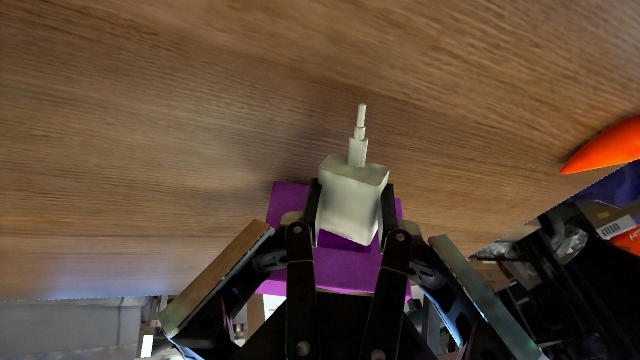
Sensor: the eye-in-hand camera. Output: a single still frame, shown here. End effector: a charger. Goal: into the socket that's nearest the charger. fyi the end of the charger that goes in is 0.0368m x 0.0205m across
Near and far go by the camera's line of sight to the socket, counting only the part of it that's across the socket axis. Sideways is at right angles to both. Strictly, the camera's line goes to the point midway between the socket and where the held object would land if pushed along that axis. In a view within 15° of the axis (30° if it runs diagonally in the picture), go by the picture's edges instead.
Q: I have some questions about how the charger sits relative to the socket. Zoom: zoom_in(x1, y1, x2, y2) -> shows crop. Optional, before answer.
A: zoom_in(200, 20, 460, 280)
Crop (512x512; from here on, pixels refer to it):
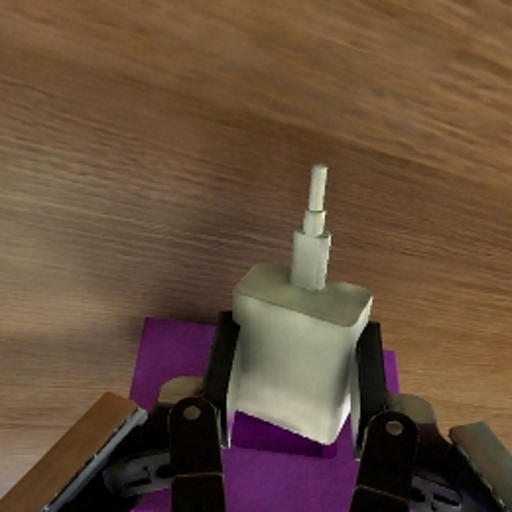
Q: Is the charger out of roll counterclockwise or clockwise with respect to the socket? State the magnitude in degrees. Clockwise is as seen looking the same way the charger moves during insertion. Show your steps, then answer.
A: Across its leading end, its midline runs from [270, 418] to [307, 432]
Matched to the socket, that would run from [268, 424] to [308, 426]
So it's rolled about 25° clockwise
So: Clockwise, 25°
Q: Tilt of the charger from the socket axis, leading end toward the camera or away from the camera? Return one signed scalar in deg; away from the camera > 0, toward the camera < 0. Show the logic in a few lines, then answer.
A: Leading end at [288, 425]
50 mm back along its center line: [300, 308]
If it were straight, that would be at [324, 341]
The difference has a component of 25.3 px away from the camera
At about 2.68 px/mm, that's 25.3 / 2.68 = 9.4 mm
Its tail end leans asin(9.4 / 50) = 11° that way, so its leading end points toward the camera
So: -11
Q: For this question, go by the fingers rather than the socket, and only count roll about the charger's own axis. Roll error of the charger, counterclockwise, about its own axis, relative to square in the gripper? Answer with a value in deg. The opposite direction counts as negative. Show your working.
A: Across its leading end, its midline runs from [270, 418] to [307, 432]
Square in the fingers, that would run from [268, 423] to [308, 427]
So it's rolled about 21° clockwise
So: -21
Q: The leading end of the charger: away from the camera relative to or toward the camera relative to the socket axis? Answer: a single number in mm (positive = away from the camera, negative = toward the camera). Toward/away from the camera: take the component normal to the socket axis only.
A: -3.3
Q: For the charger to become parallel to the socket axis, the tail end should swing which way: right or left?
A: Right
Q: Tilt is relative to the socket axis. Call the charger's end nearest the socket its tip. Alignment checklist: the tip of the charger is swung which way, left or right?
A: right
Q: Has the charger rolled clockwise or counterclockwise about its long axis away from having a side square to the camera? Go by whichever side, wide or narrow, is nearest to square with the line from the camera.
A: Clockwise
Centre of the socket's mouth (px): [284, 425]
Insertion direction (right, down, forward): [-0.14, 0.61, 0.78]
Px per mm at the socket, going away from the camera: 2.4
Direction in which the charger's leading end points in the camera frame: [-0.02, 0.80, 0.61]
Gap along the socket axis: 6.8 mm
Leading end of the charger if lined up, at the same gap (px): [288, 416]
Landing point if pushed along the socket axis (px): [284, 434]
